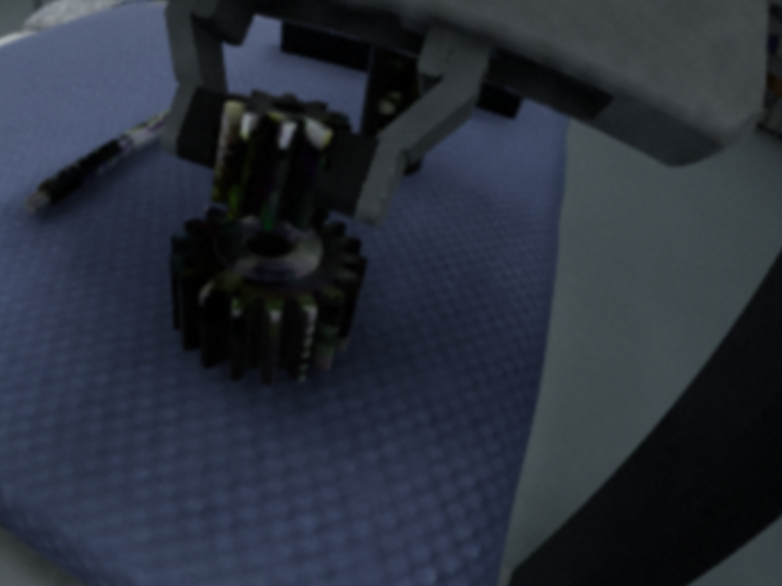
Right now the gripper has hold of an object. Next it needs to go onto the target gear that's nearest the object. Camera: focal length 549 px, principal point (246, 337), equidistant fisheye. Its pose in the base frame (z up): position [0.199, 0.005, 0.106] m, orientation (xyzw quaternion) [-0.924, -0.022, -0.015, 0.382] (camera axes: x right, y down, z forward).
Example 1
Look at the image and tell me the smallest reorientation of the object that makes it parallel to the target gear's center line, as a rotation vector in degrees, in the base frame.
[5, -6, 0]
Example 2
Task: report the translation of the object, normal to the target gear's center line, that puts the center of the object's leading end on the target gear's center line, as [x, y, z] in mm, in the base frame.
[0.3, -4.0, 0.0]
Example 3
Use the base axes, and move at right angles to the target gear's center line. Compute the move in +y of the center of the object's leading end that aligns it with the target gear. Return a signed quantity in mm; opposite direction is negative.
-4.0
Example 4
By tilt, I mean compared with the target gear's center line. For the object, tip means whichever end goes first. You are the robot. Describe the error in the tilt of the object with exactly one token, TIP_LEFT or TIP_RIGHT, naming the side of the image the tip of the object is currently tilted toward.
TIP_LEFT
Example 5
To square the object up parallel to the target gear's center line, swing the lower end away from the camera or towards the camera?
away
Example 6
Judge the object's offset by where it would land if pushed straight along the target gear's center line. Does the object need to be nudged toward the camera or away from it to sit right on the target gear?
Toward it
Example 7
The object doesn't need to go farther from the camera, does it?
No, it doesn't.
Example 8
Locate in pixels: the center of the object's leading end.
(270, 203)
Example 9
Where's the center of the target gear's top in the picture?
(269, 240)
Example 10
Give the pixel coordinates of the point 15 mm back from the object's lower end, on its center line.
(281, 147)
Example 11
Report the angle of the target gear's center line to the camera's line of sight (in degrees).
55
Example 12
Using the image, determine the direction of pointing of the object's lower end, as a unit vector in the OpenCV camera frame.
[-0.15, 0.76, 0.63]
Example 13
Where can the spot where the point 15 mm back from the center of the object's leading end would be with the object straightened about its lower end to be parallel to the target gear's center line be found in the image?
(274, 148)
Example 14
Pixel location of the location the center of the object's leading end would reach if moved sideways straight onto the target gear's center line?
(271, 211)
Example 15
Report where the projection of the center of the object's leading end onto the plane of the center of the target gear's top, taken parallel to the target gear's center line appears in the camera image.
(268, 231)
